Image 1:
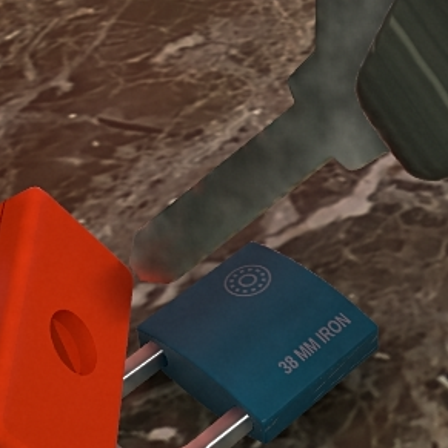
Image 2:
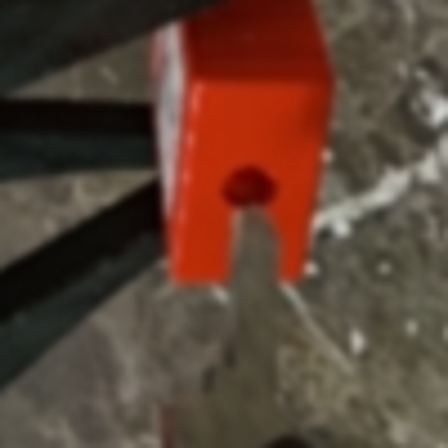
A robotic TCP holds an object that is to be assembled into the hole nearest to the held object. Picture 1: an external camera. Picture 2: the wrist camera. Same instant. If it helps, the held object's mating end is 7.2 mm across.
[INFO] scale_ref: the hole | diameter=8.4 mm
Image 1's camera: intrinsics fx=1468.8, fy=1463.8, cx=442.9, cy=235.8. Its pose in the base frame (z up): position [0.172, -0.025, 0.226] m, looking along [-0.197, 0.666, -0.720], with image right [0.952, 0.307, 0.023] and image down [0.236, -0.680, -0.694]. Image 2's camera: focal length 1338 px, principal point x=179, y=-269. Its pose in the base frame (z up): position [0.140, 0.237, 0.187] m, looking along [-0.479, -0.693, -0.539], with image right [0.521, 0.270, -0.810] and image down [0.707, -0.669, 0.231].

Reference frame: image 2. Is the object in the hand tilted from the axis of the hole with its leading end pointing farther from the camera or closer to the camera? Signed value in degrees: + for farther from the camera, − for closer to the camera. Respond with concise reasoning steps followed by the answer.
Leading end at x=257, y=213
30 mm back along its center line: x=248, y=401
If it were straight, that would be at x=295, y=419
The difference has a component of 21.9 px closer to the camera
At about 5.86 px/mm, that's 21.9 / 5.86 = 3.7 mm
Its back end leans asin(3.7 / 30) = 7° that way, so its leading end points farther from the camera
Final answer: 7
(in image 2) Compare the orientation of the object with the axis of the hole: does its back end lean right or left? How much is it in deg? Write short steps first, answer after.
Leading end at x=257, y=213
30 mm back along its center line: x=248, y=401
If it were straight, that would be at x=295, y=419
The difference has a component of 42.2 px left
At about 8.98 px/mm, that's 42.2 / 8.98 = 4.7 mm
Its back end leans asin(4.7 / 30) = 9° that way, so its leading end points right
Final answer: left, 9°
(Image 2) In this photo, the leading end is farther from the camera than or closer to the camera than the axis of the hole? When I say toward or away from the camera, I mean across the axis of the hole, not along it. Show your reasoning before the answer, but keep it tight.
Image 2: leading end at x=257, y=213, hole at x=251, y=187
Image 1: leading end at x=138, y=270, hole at x=73, y=342
Let g be the gap along the axis, d the offset away from image 2's camera, and s the offset to the right in image 2
s ≈ 0.2 mm
In image 2 it looks 3.2 mm out along the axis: 0.72 g + 0.69 d = 3.2
In image 1 it looks 10.2 mm out along the axis: 0.85 g - 0.32 d + 0.42 s = 10.2
Solving: g = 9.8 mm, d = -5.6 mm
Final answer: closer
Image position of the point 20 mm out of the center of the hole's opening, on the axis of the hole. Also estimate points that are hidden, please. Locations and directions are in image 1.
x=213, y=276
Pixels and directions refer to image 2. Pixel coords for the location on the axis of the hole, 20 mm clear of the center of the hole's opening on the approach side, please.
x=272, y=306
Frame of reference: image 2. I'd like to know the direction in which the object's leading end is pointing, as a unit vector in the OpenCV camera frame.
[0.09, -0.36, 0.93]
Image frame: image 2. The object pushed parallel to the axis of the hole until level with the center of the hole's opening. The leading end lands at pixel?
x=247, y=158
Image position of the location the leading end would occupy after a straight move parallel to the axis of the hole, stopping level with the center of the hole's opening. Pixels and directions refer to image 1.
x=72, y=302
